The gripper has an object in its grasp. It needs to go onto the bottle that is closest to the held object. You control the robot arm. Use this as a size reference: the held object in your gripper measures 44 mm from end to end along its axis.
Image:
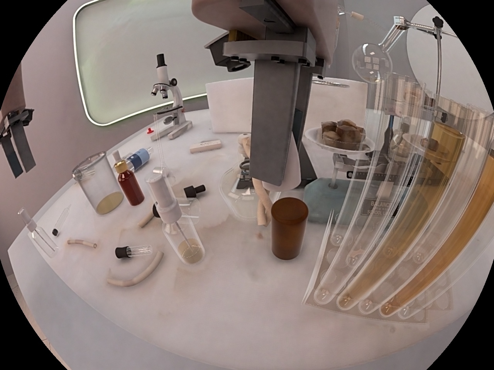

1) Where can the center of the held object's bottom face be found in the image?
(281, 182)

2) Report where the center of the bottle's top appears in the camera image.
(290, 207)

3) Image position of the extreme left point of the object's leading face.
(263, 183)

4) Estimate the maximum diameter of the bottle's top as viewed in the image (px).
36

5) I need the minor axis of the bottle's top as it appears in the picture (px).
24

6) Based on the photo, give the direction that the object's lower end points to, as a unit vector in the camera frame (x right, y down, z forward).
[0.21, 0.88, 0.44]

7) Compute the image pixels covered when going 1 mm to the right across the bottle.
1.2

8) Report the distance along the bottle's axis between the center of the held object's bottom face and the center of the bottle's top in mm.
22.1 mm

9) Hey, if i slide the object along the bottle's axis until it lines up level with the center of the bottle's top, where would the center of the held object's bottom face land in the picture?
(281, 204)

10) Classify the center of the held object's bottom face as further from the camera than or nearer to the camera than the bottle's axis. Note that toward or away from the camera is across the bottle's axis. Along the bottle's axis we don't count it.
further

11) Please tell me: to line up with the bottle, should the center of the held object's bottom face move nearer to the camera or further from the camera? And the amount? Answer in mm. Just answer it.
4.0 mm nearer

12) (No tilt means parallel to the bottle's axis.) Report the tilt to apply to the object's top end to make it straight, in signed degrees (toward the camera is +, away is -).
+7°

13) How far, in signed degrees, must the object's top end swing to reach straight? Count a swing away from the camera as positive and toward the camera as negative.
-7°

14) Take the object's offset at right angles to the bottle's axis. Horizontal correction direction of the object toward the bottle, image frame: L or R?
R

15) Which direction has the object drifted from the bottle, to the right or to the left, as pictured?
It has drifted to the left.

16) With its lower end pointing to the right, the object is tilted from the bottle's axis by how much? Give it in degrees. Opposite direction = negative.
8

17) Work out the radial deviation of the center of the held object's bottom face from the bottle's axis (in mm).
8.5
